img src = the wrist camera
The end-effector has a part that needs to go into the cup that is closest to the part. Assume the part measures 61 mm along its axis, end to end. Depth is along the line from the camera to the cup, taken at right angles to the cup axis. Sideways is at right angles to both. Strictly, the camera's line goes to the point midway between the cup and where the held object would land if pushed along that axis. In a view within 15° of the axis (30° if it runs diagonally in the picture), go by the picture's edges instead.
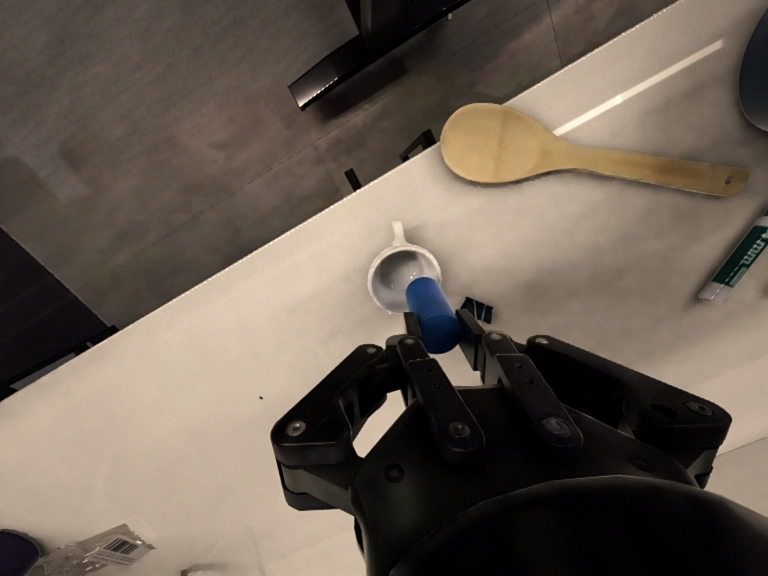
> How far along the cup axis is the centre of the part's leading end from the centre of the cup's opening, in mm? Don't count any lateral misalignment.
8.0 mm
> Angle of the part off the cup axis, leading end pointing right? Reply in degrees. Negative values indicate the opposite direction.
3.7
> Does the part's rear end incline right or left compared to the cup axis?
Left
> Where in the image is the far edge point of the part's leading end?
(429, 307)
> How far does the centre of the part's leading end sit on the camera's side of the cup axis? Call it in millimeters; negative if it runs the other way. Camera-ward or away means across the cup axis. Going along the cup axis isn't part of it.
-11.2
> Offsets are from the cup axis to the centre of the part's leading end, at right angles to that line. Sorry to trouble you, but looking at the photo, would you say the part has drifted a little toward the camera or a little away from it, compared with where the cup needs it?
away
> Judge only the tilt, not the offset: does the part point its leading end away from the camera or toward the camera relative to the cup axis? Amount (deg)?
1.9 degrees toward
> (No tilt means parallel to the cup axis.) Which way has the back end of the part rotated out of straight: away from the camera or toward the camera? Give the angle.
Away from the camera, 1.9°
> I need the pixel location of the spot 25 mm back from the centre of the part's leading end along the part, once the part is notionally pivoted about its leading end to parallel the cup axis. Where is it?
(429, 305)
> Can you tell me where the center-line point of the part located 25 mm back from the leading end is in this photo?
(428, 307)
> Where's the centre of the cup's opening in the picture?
(405, 283)
